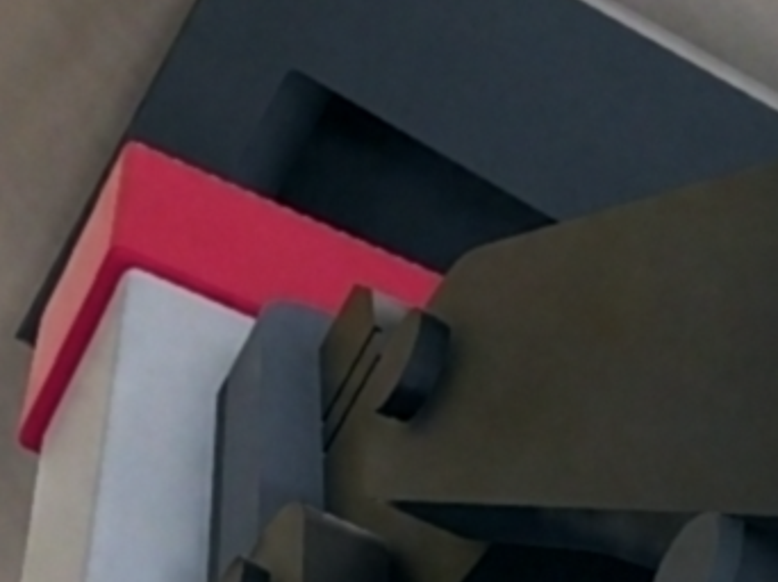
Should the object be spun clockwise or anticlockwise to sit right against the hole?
clockwise
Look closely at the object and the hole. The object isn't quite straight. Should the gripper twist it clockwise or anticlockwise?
clockwise
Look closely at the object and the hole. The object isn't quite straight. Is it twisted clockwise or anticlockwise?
anticlockwise
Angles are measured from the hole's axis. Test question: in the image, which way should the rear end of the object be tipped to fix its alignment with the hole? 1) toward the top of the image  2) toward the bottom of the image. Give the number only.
1
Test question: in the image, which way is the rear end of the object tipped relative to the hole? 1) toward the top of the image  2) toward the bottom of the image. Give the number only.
2
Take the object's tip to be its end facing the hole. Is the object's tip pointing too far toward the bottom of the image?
No
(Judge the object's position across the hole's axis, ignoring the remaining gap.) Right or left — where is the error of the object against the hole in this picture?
Left
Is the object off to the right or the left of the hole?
It's off to the left.
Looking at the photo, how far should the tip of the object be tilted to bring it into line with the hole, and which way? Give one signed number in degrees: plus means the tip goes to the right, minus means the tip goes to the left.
13°
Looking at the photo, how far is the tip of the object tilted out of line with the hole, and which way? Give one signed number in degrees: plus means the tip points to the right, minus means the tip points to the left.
-13°
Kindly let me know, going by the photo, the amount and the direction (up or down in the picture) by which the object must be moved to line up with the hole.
Up, 1.8 mm
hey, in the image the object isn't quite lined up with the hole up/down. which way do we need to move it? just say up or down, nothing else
up
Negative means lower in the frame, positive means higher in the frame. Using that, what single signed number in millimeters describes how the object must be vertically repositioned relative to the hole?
+1.8 mm
